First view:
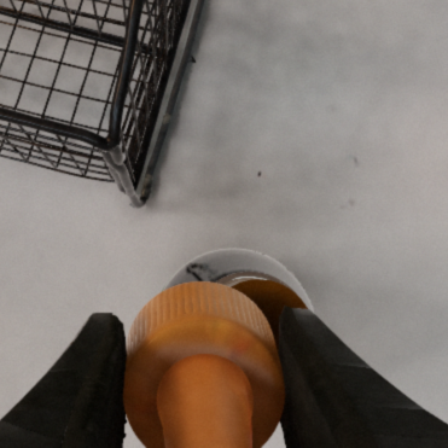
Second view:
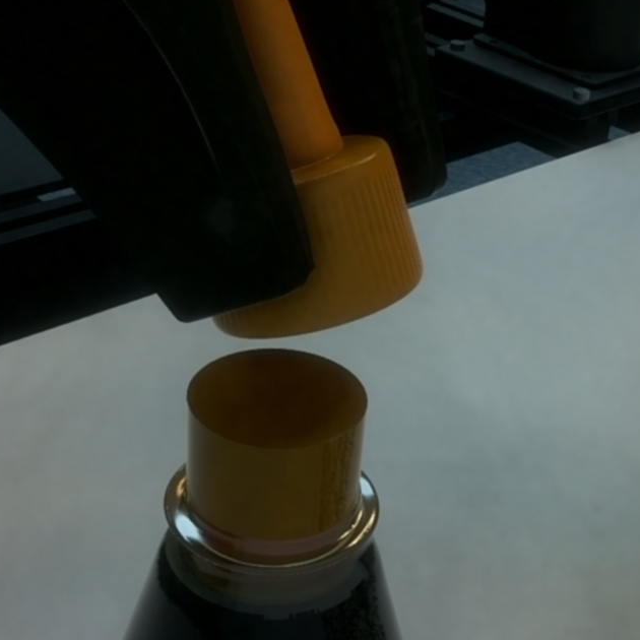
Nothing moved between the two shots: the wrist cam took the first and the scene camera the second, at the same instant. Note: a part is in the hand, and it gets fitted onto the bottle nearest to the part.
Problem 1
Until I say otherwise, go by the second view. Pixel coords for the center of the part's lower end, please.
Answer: (318, 296)

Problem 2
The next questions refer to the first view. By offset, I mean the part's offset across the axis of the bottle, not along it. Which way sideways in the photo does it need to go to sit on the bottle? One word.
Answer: right

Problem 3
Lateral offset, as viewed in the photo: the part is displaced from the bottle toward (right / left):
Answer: Left

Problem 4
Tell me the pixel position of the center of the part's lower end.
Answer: (200, 351)

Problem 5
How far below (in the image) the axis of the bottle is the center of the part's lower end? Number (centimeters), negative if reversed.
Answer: 0.32

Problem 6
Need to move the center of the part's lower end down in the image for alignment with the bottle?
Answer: no

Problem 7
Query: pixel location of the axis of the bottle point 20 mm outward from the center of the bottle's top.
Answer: (273, 337)

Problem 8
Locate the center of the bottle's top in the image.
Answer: (260, 335)

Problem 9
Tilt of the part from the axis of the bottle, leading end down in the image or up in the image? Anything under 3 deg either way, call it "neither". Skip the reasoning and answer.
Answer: up

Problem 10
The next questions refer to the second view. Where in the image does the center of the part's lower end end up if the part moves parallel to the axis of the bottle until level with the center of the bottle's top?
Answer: (315, 347)

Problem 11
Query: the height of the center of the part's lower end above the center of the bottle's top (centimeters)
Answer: 0.87 cm

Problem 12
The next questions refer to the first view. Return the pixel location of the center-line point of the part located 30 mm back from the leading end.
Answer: (207, 428)

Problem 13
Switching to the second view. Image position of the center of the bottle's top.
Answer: (277, 395)

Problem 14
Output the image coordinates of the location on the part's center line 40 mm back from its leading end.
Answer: (246, 18)

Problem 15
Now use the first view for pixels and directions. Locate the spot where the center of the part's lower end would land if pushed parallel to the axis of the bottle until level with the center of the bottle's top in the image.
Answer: (198, 349)

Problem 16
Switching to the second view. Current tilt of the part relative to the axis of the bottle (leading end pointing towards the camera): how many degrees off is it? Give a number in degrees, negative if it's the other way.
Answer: 11

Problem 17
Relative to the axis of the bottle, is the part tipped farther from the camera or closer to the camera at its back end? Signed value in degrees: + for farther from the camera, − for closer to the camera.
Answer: 11
